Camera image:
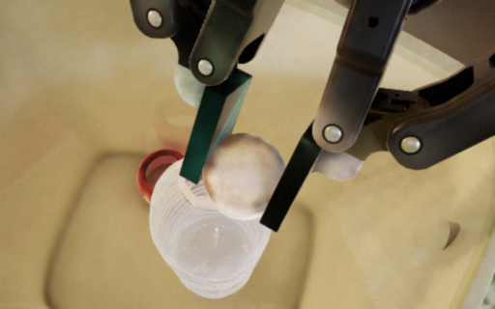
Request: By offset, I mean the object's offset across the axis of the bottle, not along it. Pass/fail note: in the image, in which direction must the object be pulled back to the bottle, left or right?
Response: Left
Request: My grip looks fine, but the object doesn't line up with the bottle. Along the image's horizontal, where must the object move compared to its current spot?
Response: To the left of it.
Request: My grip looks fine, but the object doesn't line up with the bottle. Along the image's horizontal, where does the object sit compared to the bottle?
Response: To the right of it.
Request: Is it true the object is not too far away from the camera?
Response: Yes
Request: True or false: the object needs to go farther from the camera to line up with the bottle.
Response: True
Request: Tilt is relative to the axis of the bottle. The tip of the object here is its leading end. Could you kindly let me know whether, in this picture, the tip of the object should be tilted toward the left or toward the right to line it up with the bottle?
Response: The tip should be tilted toward the left.
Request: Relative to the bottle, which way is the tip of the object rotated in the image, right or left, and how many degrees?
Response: Right, 3 degrees
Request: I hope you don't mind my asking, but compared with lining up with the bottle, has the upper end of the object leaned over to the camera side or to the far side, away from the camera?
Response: Camera side
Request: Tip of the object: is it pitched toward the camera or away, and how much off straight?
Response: Away, 3°
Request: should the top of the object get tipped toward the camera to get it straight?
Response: no
